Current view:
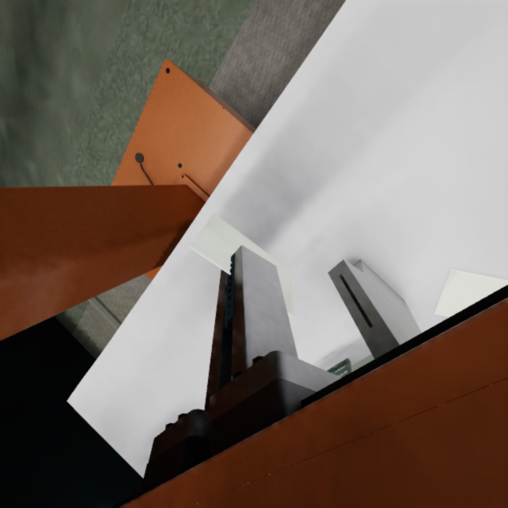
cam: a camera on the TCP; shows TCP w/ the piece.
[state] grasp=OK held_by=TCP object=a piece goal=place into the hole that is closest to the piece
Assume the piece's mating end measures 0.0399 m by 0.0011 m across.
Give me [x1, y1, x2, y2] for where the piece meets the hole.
[130, 120, 400, 390]
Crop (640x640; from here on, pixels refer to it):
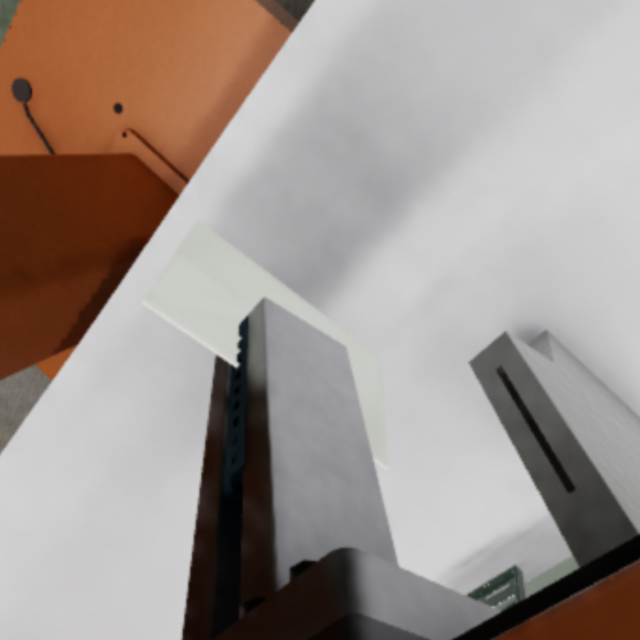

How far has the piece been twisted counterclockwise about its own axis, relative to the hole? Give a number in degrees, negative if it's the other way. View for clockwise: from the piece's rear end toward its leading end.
-3

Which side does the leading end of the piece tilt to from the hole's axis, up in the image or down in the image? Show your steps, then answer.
Leading end at (385, 409)
50 mm back along its center line: (219, 288)
If it were straight, that would be at (212, 323)
The difference has a component of 32.4 px up in the image
At about 4.69 px/mm, that's 32.4 / 4.69 = 6.9 mm
Its rear end leans asin(6.9 / 50) = 8° that way, so its leading end points down in the image
=> Down

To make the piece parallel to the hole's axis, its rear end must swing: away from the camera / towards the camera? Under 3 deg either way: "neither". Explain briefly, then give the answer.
If it were straight, the piece would be seen about 50° from end-on
It's seen about 64° from end-on
Its rear end leans 64 - 50 = 14° away from the camera, so its leading end points towards the camera
=> Towards

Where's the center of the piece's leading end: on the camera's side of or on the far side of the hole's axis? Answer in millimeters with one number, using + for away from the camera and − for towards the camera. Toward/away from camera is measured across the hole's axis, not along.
12.5

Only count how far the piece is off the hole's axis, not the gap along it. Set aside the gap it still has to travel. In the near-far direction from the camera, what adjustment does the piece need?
Move it nearer the camera.
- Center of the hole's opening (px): (531, 422)
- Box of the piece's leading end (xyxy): [382, 362, 388, 468]
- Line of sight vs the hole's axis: 38 deg
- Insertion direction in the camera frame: [0.78, 0.42, 0.46]
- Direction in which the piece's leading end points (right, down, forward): [0.78, 0.58, 0.24]
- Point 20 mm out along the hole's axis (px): (481, 393)
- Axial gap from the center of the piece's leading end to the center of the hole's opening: 32.9 mm
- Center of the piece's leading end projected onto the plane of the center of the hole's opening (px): (471, 451)
